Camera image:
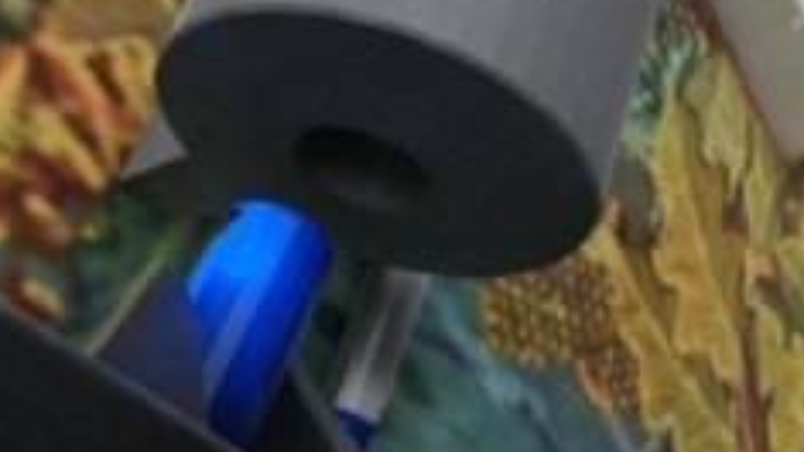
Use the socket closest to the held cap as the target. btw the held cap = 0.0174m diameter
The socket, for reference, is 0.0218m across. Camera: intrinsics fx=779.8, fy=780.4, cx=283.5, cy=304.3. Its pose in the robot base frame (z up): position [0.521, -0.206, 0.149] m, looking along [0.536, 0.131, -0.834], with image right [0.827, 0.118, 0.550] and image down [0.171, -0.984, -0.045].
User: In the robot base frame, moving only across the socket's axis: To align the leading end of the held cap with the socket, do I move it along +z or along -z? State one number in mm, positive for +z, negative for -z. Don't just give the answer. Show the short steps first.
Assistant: Move right ≈ 7.3 mm, along [0.83, -0.26, 0.49]
Move to the far side ≈ -3.2 mm, along [0.47, -0.15, -0.87]
z: 7.3 × 0.49 + -3.2 × -0.87 = 6.4 mm
Answer: 6.4
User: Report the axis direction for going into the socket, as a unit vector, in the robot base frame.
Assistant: [0.30, 0.96, 0.00]
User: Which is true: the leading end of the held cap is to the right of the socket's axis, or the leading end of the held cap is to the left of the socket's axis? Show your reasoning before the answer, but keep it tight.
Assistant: Leading end at [281, 238], socket at [362, 172]
Gap along the axis ≈ 13.0 mm
Pushed straight in, it lands at [312, 163]
Its miss has a component of 49.4 px left
Scale that way ≈ 6.74 px/mm
Offset = 49.4 / 6.74 = 7.3 mm
Answer: Left
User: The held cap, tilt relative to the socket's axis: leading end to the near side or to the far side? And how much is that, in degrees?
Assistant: 8 degrees to the far side
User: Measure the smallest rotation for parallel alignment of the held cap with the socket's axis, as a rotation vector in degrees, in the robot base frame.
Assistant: [5, -1, 7]
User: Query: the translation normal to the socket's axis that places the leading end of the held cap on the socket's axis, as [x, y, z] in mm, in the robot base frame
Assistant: [4.6, -1.4, 6.4]
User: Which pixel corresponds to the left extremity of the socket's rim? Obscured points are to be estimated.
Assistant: [292, 144]
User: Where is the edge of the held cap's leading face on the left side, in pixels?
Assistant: [227, 212]
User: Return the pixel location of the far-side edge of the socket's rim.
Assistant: [348, 201]
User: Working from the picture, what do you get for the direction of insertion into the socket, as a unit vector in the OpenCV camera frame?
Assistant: [0.36, -0.89, 0.28]
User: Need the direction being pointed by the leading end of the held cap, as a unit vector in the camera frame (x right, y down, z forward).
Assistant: [0.40, -0.82, 0.41]
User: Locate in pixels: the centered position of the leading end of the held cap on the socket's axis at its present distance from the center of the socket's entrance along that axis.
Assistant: [332, 249]
